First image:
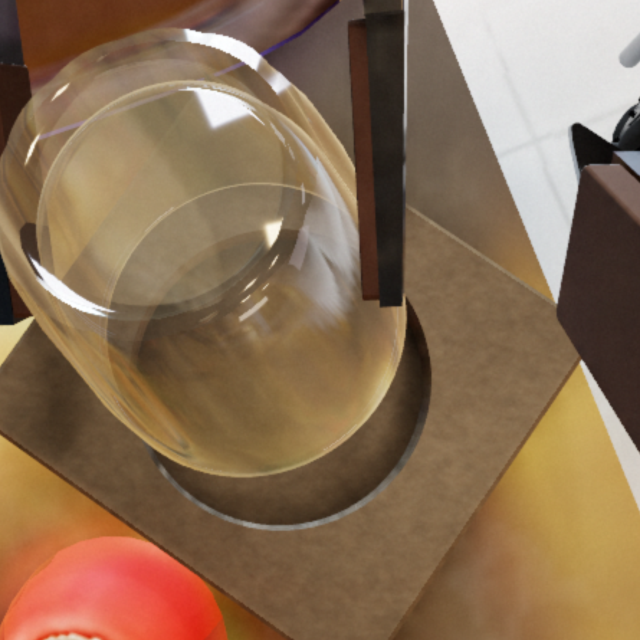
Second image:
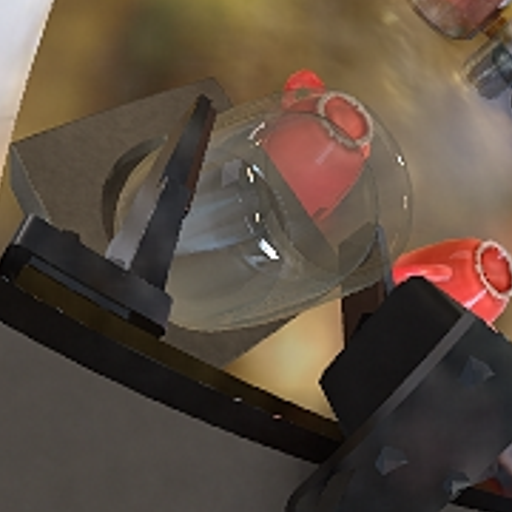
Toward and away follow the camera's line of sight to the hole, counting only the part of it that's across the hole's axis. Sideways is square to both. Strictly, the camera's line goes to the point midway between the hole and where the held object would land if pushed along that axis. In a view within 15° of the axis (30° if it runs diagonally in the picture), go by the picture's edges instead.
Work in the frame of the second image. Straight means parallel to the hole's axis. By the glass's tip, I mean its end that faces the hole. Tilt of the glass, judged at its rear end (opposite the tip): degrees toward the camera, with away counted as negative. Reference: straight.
8°

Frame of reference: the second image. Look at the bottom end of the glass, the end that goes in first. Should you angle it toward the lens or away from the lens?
toward

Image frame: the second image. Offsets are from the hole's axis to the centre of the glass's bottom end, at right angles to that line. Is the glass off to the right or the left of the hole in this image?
The right

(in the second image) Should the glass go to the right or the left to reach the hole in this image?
The left

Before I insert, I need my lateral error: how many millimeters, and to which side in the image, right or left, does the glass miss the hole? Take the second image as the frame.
10.2 mm, right

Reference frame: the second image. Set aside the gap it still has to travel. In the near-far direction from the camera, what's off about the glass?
It's too near the camera.

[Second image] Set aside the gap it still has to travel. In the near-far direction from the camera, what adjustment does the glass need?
Move it farther from the camera.

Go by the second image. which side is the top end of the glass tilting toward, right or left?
right
